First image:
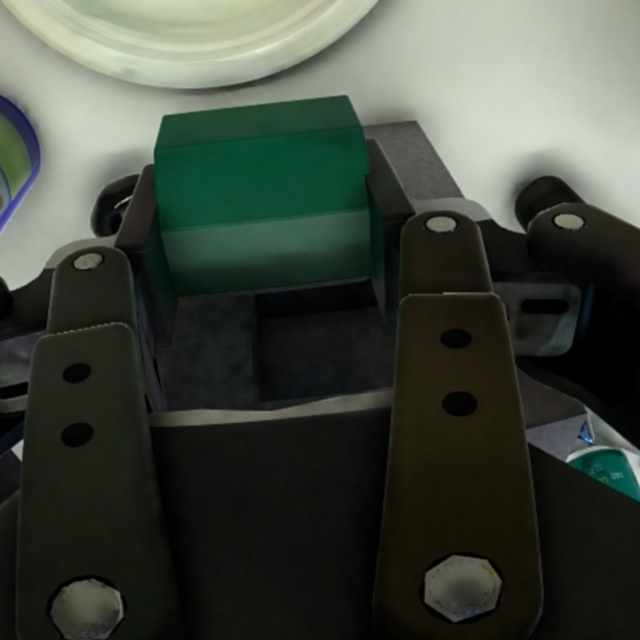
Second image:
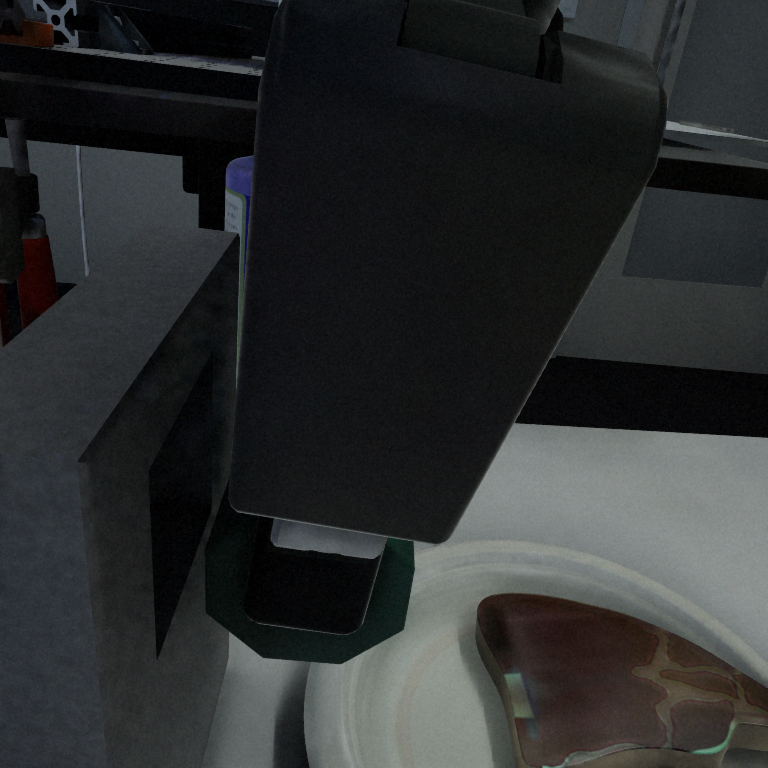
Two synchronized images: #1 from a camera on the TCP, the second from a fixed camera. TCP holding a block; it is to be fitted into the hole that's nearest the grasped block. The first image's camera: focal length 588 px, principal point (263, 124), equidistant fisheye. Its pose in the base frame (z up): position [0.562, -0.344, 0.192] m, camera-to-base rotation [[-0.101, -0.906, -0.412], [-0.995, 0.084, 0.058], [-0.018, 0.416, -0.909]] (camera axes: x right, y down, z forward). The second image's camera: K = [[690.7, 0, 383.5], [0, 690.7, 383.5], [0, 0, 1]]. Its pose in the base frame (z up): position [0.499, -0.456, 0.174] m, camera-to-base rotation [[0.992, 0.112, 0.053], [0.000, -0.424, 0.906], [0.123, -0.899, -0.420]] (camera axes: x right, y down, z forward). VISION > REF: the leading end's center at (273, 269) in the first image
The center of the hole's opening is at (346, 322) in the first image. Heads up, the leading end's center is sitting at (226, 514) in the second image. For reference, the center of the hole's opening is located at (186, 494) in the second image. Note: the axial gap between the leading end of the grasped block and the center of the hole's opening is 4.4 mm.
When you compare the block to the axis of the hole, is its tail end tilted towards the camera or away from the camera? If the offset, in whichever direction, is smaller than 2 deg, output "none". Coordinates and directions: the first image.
none
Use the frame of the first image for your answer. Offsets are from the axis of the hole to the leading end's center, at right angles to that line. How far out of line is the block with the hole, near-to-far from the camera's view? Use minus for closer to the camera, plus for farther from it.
+15 mm
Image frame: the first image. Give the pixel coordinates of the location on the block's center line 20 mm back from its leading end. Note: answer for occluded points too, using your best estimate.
(265, 197)
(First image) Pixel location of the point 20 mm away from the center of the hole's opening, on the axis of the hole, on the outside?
(344, 249)
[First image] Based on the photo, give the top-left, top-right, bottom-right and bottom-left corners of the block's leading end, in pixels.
(190, 253), (352, 236), (367, 285), (186, 305)
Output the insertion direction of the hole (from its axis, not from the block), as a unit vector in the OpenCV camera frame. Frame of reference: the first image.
[0.10, 0.91, 0.41]
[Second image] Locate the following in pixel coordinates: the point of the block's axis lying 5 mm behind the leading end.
(250, 516)
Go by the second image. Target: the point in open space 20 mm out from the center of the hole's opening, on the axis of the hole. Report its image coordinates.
(297, 505)
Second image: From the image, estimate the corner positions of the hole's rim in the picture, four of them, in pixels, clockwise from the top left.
(213, 349), (211, 509), (156, 662), (148, 471)
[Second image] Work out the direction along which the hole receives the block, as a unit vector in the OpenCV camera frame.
[-0.99, -0.11, -0.05]
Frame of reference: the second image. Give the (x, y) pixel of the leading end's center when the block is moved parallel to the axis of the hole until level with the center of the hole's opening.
(205, 512)
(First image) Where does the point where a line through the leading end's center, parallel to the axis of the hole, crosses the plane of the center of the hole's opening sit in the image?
(275, 284)
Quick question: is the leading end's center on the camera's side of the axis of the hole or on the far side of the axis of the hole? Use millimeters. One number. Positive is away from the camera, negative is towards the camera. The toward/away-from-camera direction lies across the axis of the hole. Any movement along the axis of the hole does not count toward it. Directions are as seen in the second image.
21
